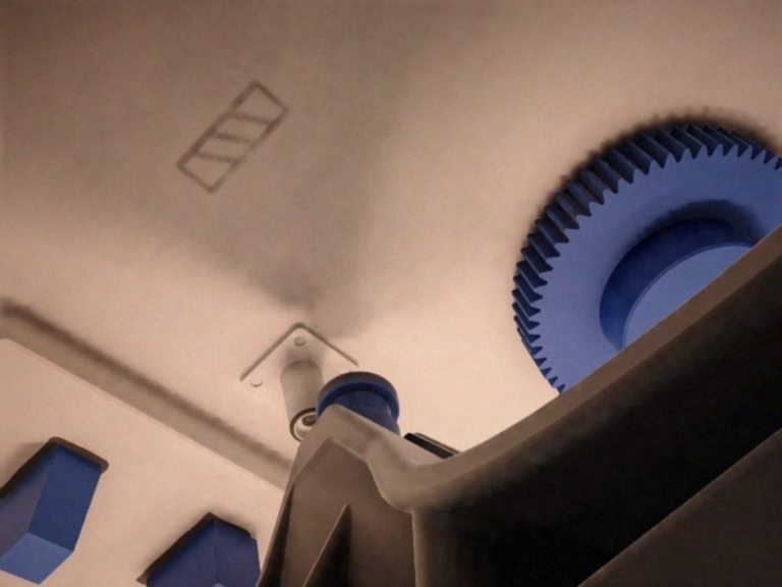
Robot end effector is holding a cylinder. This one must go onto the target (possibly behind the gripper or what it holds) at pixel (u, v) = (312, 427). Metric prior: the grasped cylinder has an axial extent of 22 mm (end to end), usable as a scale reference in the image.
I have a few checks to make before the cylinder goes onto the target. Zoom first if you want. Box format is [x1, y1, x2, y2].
[250, 250, 470, 470]
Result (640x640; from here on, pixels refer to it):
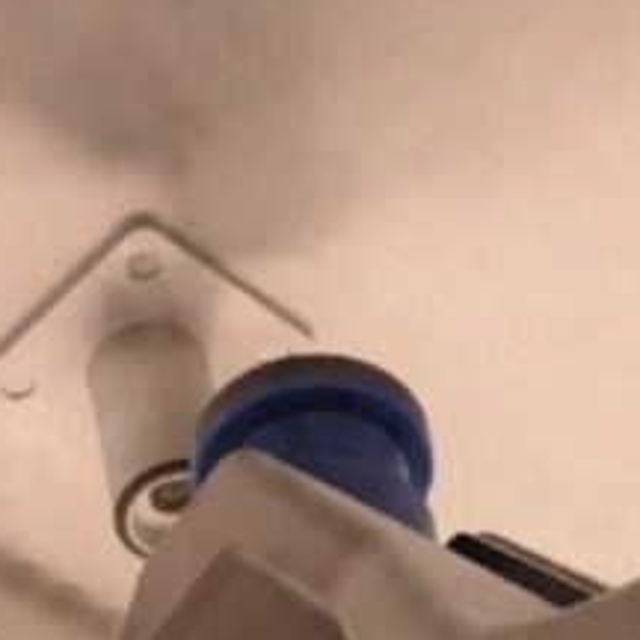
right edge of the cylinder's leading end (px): [427, 420]
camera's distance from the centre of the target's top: 15.3 cm
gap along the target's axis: 2.8 mm
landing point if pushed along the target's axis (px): [301, 415]

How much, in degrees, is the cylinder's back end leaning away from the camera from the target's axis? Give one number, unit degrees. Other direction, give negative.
-1
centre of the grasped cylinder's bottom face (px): [309, 444]

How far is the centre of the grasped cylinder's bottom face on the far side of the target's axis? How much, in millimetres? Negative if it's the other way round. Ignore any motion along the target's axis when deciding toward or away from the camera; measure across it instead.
-5.3

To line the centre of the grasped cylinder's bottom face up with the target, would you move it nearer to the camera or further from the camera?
further
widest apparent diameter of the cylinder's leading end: 240 px
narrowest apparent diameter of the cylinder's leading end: 185 px

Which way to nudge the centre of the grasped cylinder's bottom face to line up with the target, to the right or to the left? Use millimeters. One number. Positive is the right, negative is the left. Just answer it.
-8.8

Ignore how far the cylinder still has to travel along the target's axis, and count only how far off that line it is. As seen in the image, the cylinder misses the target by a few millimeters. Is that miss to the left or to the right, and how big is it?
To the right, 8.8 mm
